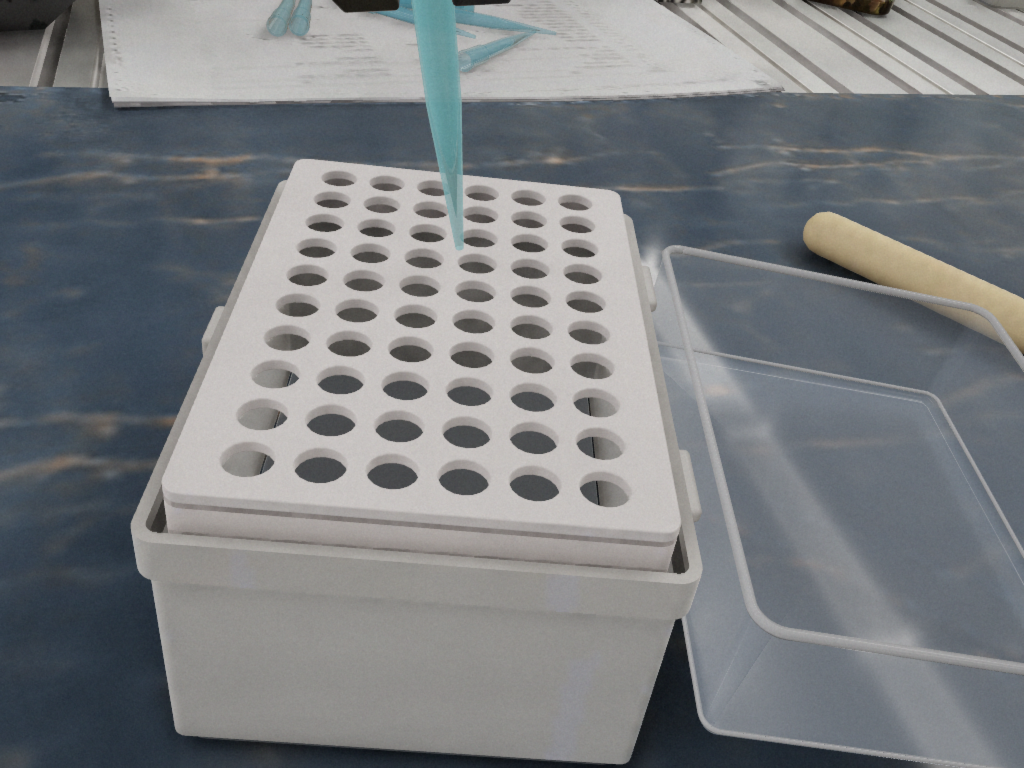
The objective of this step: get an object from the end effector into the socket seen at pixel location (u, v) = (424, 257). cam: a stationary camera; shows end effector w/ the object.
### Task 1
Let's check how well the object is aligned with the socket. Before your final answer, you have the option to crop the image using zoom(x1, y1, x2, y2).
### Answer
zoom(350, 70, 600, 320)
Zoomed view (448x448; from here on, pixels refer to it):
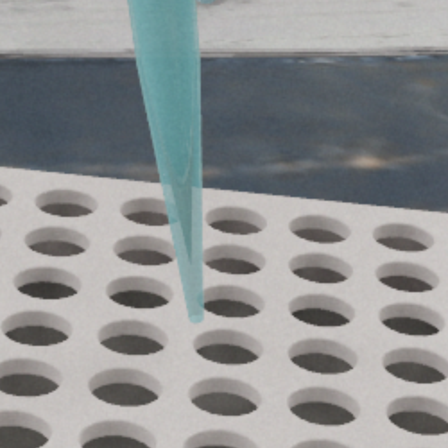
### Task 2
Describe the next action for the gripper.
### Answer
Swing the object's upper end 9° right and 8° farther from the camera, pivoting on its lower end. Shift the object 6.8 mm left and 2.2 mm farther from the camera. Then guide it straight in.
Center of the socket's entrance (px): x=133, y=336
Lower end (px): x=196, y=319
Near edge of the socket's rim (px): x=131, y=354
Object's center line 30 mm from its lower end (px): x=169, y=69
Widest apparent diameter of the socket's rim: 70 px
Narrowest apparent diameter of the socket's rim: 35 px
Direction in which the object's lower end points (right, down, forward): [0.05, 0.71, 0.70]
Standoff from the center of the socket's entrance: 4.1 mm
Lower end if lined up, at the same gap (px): x=135, y=303
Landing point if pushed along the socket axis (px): x=193, y=352
